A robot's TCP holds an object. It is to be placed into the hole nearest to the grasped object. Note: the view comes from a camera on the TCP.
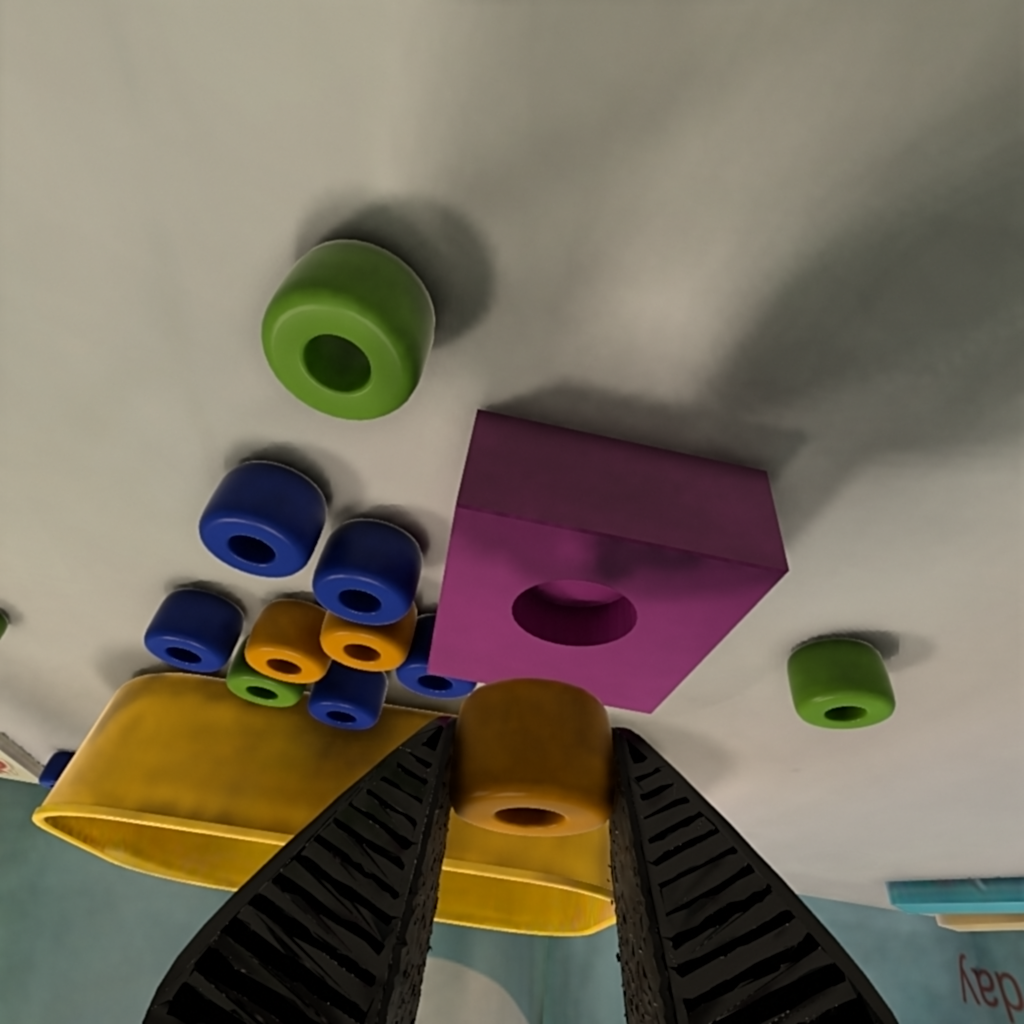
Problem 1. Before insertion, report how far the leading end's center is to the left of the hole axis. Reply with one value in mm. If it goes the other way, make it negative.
6.7
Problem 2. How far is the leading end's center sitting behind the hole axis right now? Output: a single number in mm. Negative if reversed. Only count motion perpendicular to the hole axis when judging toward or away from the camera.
-13.8
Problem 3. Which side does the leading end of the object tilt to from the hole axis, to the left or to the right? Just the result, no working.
left
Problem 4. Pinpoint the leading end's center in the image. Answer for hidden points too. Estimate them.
[534, 706]
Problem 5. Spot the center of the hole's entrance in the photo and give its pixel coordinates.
[573, 615]
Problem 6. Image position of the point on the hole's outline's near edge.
[577, 580]
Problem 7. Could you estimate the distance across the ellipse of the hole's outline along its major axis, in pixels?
126 px
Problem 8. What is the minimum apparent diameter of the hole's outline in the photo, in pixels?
65 px
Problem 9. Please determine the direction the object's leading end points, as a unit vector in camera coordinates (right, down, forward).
[0.06, -0.75, 0.65]
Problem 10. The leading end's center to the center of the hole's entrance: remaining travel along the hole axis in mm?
28.2 mm
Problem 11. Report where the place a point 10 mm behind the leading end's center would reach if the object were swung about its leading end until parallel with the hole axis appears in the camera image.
[529, 761]
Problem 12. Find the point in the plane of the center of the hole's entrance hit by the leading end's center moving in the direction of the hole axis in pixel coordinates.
[545, 580]
